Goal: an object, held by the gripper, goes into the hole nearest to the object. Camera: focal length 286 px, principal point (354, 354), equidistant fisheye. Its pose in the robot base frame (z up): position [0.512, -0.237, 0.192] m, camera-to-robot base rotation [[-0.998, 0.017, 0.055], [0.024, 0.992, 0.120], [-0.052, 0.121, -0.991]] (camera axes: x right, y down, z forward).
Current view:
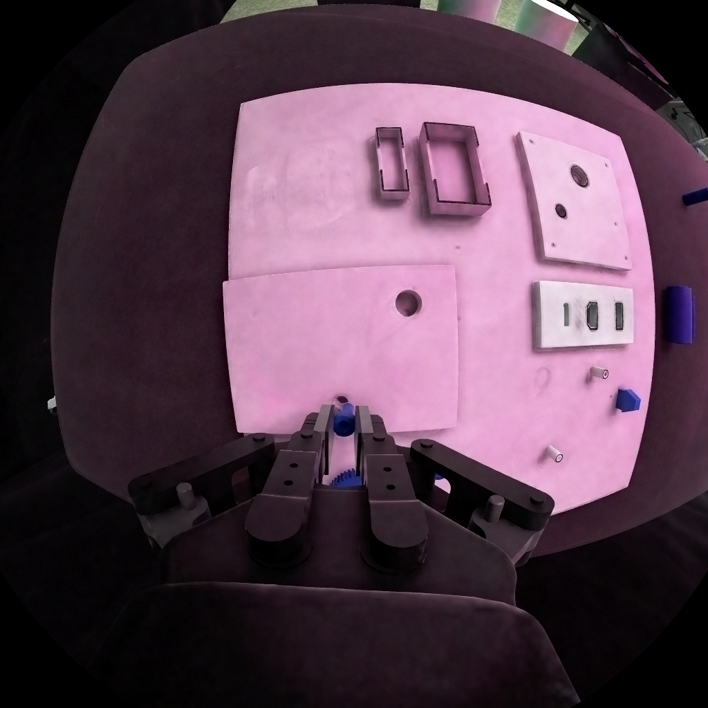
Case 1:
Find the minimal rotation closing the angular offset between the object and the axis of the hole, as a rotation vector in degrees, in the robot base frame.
[3, -1, 0]
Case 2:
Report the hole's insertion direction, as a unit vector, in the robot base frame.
[0.00, 0.00, -1.00]
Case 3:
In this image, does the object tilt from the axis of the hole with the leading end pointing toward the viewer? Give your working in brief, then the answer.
Leading end at (348, 408)
20 mm back along its center line: (344, 421)
If it were straight, that would be at (345, 420)
The difference has a component of 1.7 px away from the viewer
At about 1.71 px/mm, that's 1.7 / 1.71 = 1.0 mm
Its rear end leans asin(1.0 / 20) = 3° that way, so its leading end points toward the viewer
Answer: yes
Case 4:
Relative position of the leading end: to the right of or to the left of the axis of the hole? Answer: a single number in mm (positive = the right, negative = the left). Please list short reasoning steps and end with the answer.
Leading end at (348, 408), hole at (341, 402)
Gap along the axis ≈ 5.3 mm
Pushed straight in, it lands at (348, 406)
Its miss has a component of 8.0 px to the right
Scale that way ≈ 1.6 px/mm
Offset = 8.0 / 1.6 = 5.0 mm
Answer: +5.0
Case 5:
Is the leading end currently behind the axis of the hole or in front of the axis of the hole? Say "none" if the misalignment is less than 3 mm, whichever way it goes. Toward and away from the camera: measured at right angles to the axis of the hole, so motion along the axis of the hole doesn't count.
none
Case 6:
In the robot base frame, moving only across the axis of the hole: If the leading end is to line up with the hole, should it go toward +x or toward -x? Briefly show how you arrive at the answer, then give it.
Move to the right ≈ -5.0 mm, along [-0.96, 0.29, 0.00]
Move away from the viewer ≈ -0.9 mm, along [0.29, 0.96, 0.00]
x: -5.0 × -0.96 + -0.9 × 0.29 = 4.5 mm
Answer: +x
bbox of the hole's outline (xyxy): [334, 396, 348, 409]
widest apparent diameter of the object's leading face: 13 px
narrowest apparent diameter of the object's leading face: 12 px
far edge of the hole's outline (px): (339, 408)
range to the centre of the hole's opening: 17.9 cm
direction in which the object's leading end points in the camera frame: [0.07, -0.17, 0.98]
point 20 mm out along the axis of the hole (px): (338, 412)
